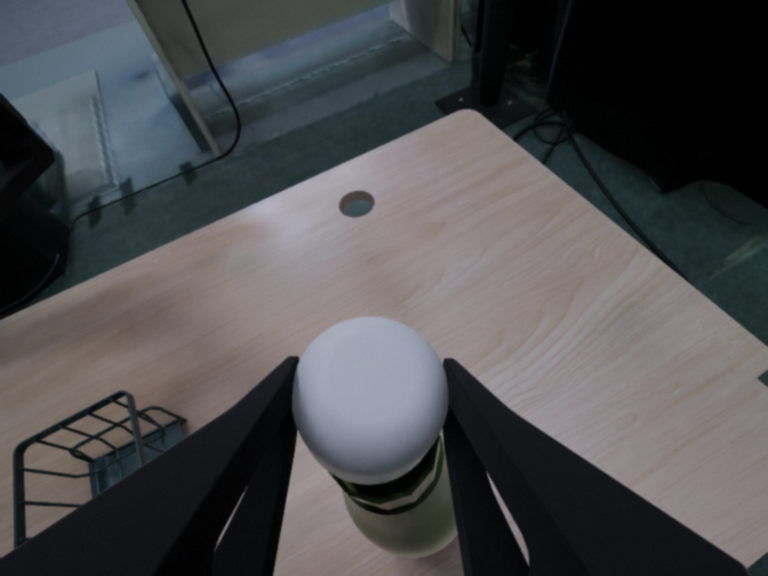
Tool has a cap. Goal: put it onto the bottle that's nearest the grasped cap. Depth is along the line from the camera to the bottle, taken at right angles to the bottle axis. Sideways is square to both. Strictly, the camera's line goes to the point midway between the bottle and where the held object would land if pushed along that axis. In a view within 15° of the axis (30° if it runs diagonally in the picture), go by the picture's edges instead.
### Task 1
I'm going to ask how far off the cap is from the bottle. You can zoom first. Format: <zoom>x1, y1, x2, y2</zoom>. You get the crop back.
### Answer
<zoom>220, 240, 540, 560</zoom>
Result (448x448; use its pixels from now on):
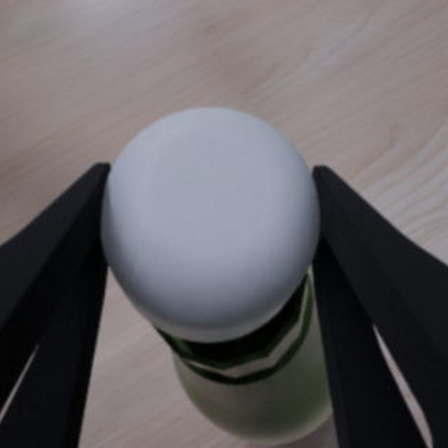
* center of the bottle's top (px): (223,275)
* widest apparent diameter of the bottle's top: 174 px
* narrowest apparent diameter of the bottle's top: 162 px
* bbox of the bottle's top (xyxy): [141, 195, 305, 369]
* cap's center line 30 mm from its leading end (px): (213,192)
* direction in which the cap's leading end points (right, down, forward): [-0.06, 0.52, 0.85]
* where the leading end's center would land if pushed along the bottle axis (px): (212,242)
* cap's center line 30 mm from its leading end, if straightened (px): (185,190)

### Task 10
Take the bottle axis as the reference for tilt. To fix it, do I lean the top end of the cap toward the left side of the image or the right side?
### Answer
Left side

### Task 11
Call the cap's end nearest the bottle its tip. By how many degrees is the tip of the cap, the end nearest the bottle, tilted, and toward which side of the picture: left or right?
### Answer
8° to the left

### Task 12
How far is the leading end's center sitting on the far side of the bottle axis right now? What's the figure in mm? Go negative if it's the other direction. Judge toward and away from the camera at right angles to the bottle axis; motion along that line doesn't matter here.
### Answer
7.8

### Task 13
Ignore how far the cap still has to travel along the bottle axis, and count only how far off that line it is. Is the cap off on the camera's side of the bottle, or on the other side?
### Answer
the other side

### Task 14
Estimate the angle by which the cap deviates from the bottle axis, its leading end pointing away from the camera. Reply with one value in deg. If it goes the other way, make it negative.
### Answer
5

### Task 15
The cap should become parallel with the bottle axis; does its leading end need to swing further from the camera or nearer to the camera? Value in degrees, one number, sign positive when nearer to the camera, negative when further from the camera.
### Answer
5
